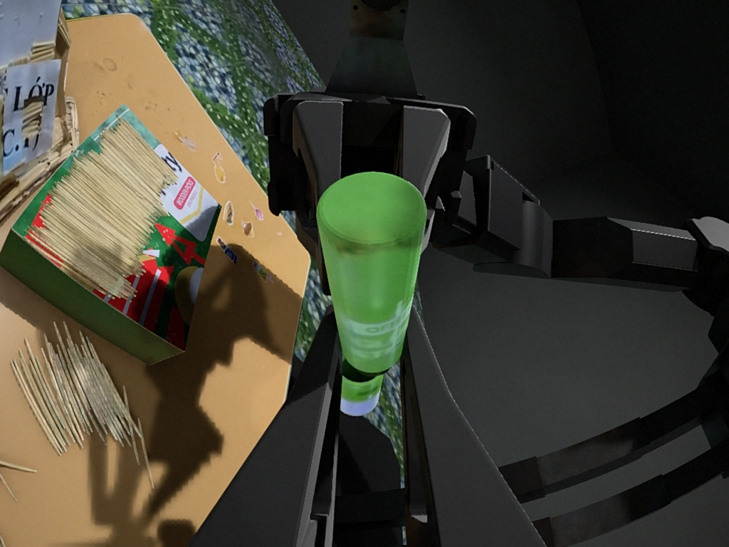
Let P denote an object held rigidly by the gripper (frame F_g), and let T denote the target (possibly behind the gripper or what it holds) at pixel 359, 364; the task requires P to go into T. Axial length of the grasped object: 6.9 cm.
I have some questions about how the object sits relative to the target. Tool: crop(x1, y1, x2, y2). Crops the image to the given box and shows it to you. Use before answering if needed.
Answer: crop(250, 180, 520, 450)
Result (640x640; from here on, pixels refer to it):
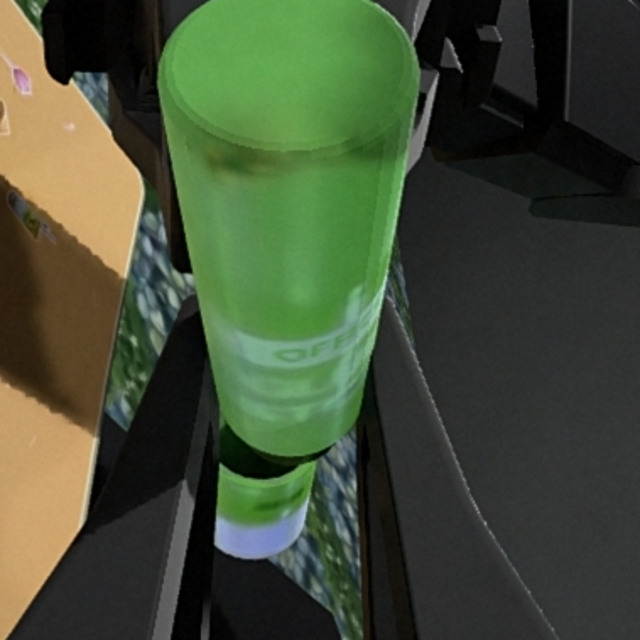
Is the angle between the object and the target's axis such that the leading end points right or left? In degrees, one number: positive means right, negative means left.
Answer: 4
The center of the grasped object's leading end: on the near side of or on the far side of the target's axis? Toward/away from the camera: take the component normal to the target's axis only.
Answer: Near side
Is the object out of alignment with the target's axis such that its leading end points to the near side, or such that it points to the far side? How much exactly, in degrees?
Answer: Far side, 16°
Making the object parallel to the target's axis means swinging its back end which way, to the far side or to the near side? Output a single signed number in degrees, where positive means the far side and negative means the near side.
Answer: 16
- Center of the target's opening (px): [260, 436]
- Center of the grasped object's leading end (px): [291, 416]
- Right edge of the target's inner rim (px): [311, 442]
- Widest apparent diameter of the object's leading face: 105 px
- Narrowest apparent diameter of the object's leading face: 96 px
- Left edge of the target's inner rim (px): [208, 430]
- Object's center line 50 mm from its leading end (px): [290, 208]
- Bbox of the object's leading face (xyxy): [239, 369, 343, 465]
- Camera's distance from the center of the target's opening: 13.1 cm
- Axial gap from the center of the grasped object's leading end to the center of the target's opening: 13.0 mm
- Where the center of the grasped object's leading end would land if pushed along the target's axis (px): [284, 466]
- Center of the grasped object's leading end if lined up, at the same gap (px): [265, 385]
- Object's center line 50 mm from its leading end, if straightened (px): [333, 110]
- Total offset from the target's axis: 6.6 mm
